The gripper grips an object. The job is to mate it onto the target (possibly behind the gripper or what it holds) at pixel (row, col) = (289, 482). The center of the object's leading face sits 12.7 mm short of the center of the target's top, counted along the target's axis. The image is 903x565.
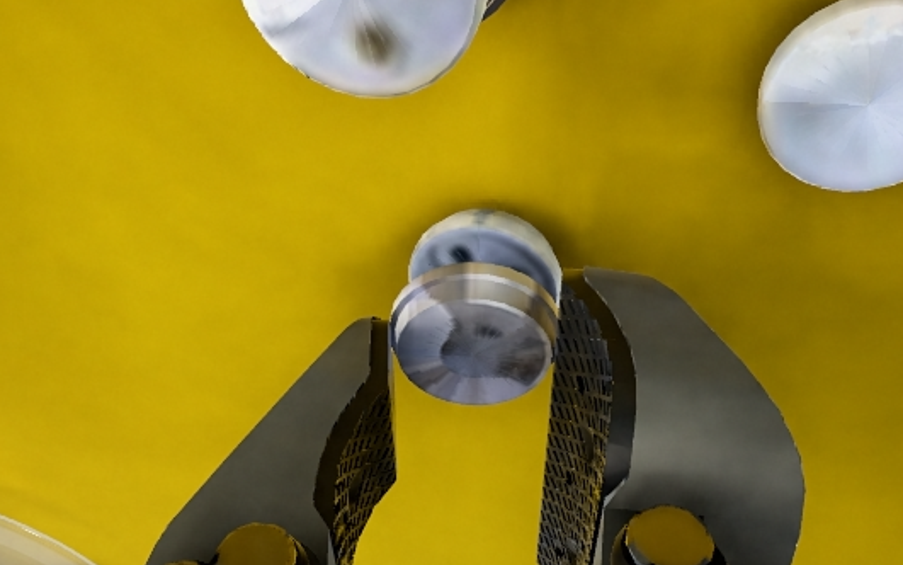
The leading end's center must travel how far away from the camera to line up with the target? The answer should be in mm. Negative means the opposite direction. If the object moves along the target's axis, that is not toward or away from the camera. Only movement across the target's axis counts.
4
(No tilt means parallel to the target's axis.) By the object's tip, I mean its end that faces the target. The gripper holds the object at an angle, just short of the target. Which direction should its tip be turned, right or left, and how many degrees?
Right, 10.5 degrees
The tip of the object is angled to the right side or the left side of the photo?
It is angled to the left side.
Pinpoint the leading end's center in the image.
(475, 324)
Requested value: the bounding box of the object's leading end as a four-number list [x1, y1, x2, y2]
[390, 259, 560, 380]
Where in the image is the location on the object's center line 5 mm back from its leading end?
(474, 348)
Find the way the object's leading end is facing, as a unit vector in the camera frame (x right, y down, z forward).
[0.05, -0.74, 0.68]
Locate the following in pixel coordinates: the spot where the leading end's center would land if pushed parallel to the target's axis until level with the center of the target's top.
(492, 272)
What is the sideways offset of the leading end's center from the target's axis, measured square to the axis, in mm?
4
